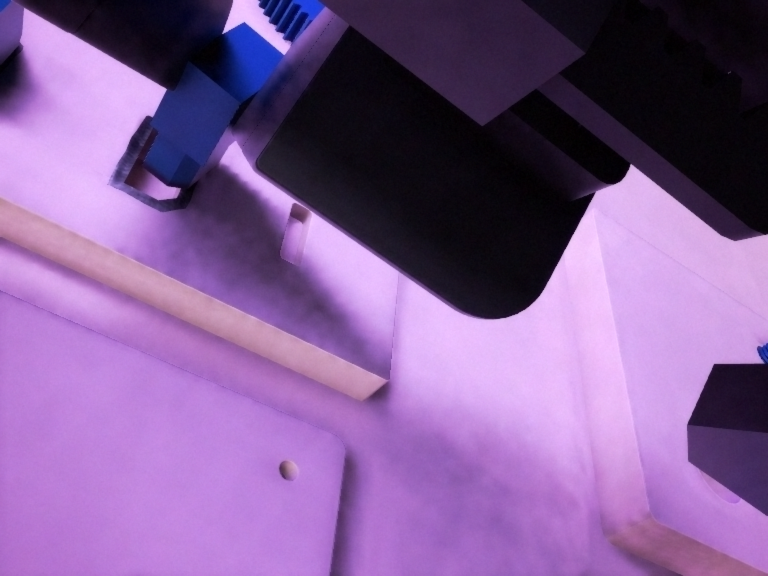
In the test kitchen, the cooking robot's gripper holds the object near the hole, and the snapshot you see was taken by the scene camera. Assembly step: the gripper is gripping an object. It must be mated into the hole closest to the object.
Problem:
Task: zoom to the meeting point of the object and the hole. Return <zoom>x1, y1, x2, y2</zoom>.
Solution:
<zoom>20, 20, 290, 290</zoom>
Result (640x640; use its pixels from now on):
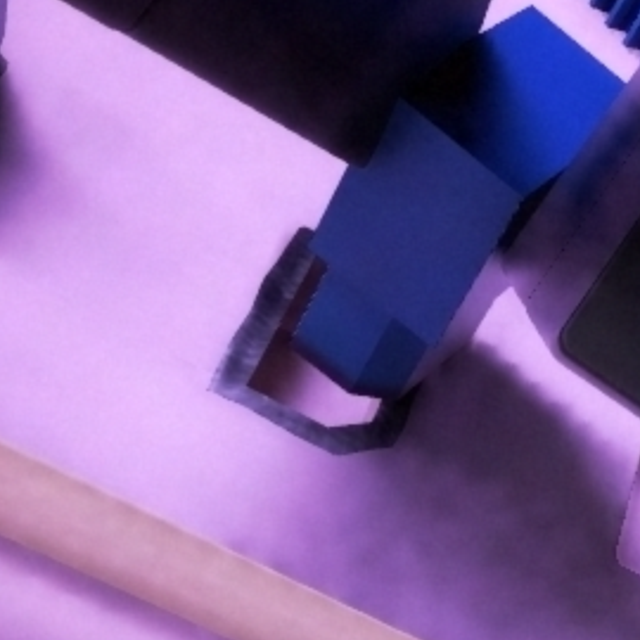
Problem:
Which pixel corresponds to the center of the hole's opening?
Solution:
[339, 344]
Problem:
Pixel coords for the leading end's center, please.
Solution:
[392, 334]
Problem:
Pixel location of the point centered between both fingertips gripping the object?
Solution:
[464, 175]
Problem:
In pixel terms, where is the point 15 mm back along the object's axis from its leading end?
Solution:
[468, 200]
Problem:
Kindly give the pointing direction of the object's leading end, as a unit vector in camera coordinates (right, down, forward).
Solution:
[-0.55, 0.56, 0.62]
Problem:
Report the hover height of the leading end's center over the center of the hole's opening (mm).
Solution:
2.6 mm
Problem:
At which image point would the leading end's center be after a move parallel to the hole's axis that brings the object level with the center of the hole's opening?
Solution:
[380, 355]
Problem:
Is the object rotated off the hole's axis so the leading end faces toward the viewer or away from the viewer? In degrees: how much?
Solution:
0°
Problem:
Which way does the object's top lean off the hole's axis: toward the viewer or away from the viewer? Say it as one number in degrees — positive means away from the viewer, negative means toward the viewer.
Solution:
0
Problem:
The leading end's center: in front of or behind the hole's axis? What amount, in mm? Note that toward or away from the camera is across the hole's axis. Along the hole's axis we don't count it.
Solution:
behind, 1.3 mm
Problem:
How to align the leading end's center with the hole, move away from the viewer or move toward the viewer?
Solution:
toward
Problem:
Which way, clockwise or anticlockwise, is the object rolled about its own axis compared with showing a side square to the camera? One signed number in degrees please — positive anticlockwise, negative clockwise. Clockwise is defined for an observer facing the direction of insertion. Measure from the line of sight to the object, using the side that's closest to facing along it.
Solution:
-14
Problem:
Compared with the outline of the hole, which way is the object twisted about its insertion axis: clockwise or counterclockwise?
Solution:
It's twisted clockwise.
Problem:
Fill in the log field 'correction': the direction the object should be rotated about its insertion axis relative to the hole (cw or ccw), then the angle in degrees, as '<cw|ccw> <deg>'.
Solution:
ccw 17
